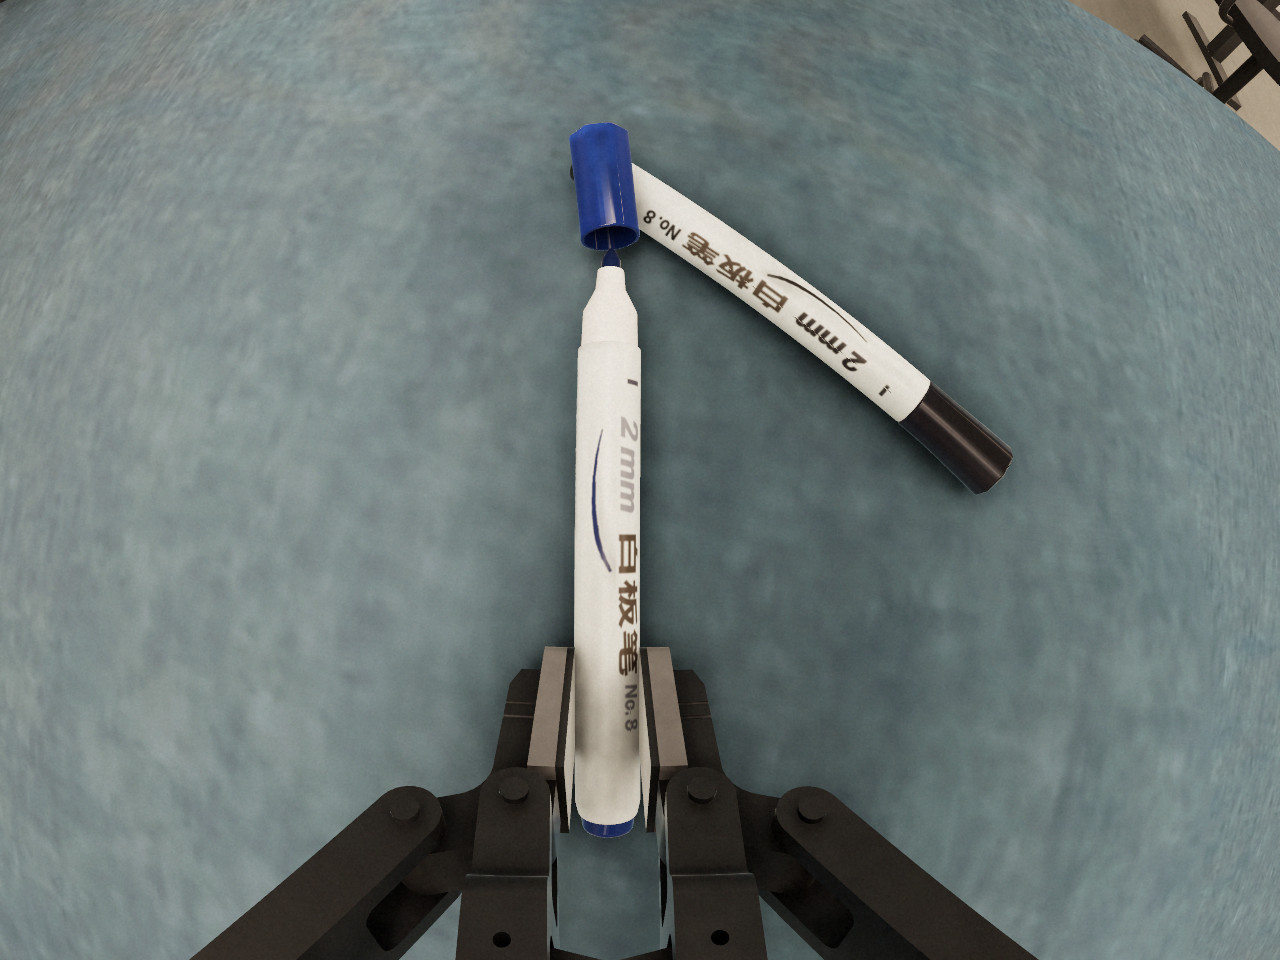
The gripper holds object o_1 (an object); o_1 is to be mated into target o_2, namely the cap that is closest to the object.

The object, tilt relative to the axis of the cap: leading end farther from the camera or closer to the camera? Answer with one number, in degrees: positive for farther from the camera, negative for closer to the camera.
1
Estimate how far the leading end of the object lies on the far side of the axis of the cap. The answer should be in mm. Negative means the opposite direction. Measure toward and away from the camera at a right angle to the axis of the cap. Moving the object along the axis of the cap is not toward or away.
0.2
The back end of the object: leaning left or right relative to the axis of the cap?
left
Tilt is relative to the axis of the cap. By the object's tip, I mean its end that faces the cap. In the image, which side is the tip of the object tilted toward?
Right
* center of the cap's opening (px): (610, 238)
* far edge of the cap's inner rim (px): (611, 249)
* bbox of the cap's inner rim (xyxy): [583, 226, 636, 249]
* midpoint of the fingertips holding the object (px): (607, 697)
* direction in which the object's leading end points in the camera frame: [0.00, -1.00, 0.08]
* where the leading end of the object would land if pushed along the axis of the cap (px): (610, 238)
